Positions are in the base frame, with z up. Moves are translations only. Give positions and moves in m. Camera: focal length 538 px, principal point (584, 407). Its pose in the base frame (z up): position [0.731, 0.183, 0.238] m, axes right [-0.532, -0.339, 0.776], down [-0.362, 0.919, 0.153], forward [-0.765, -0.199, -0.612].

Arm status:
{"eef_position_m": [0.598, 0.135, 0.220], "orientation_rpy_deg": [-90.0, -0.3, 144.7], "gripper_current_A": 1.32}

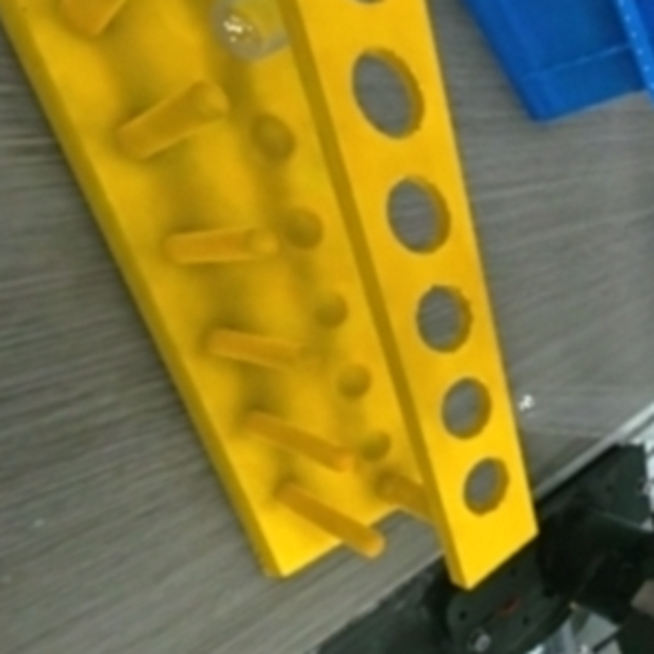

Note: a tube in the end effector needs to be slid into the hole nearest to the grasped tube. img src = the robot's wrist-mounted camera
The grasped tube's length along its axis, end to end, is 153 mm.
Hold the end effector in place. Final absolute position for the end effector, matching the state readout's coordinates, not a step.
[0.598, 0.135, 0.220]
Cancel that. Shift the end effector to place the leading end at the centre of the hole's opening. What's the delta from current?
[-0.003, 0.003, -0.024]
